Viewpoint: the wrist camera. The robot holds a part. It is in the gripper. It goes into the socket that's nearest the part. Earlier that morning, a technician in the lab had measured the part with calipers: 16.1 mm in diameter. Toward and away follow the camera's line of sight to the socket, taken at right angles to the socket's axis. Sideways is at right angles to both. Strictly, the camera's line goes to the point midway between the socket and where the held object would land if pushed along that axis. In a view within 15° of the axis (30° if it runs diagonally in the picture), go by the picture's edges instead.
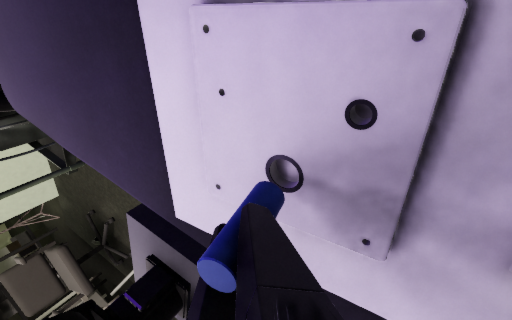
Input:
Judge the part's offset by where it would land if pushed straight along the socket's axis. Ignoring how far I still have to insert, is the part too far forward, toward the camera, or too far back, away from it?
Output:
It's too far back.
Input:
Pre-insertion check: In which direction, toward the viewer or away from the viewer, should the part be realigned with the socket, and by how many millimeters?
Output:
Toward the viewer, 3.1 mm
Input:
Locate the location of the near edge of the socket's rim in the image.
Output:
[293, 164]
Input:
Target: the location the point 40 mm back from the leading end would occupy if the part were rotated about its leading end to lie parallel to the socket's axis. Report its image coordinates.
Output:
[216, 248]
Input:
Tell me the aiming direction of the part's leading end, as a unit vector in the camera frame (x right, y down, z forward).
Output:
[0.40, -0.46, 0.79]
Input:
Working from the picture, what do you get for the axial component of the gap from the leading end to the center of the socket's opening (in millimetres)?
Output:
15.3 mm
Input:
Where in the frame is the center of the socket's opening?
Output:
[283, 174]
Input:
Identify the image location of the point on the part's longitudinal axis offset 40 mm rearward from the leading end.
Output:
[229, 256]
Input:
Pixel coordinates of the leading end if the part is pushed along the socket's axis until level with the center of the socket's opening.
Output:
[283, 180]
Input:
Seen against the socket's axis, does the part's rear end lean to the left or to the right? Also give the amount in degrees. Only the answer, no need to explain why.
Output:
right, 7°
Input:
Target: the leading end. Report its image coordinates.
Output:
[269, 194]
